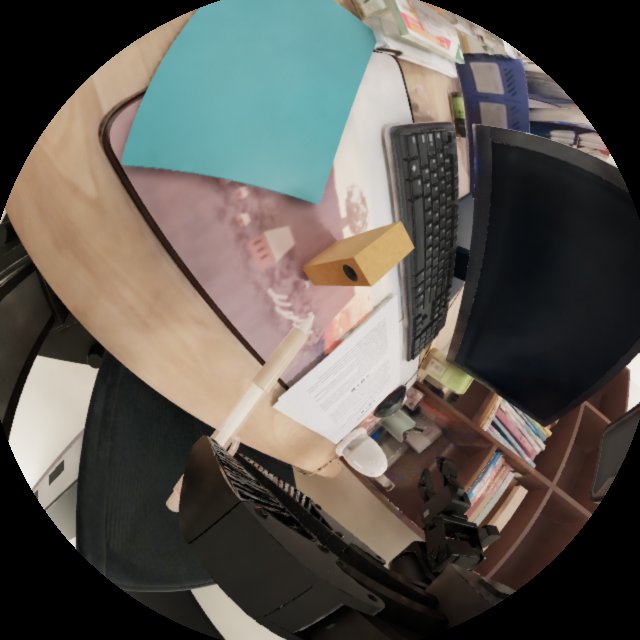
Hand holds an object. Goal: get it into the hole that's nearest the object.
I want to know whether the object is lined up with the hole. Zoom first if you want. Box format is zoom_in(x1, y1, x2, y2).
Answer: zoom_in(230, 220, 390, 380)
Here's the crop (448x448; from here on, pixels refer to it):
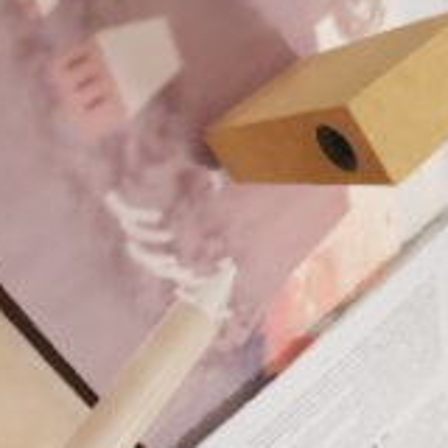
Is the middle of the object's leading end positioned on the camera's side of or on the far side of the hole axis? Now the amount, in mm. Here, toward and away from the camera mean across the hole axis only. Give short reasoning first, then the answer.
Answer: Leading end at (233, 268), hole at (336, 148)
Gap along the axis ≈ 35.2 mm
Pushed straight in, it lands at (350, 168)
Its miss has a component of 1.9 px away from the camera
Scale that way ≈ 1.95 px/mm
Offset = 1.9 / 1.95 = 1.0 mm
Answer: 1.0 mm to the far side
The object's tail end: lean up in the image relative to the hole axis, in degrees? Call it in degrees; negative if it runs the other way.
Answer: -11
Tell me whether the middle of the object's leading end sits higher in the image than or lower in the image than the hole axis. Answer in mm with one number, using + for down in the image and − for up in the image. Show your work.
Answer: Leading end at (233, 268), hole at (336, 148)
Gap along the axis ≈ 35.2 mm
Pushed straight in, it lands at (350, 168)
Its miss has a component of 24.0 px down in the image
Scale that way ≈ 4.48 px/mm
Offset = 24.0 / 4.48 = 5.4 mm
Answer: 5.4
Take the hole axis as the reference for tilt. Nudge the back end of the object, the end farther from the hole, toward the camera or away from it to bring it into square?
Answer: Away from it
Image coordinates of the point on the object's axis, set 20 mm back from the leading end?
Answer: (178, 340)
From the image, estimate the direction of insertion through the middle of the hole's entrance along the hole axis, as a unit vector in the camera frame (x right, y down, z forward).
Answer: [0.74, -0.64, 0.22]
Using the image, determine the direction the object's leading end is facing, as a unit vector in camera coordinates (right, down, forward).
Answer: [0.52, -0.72, 0.47]
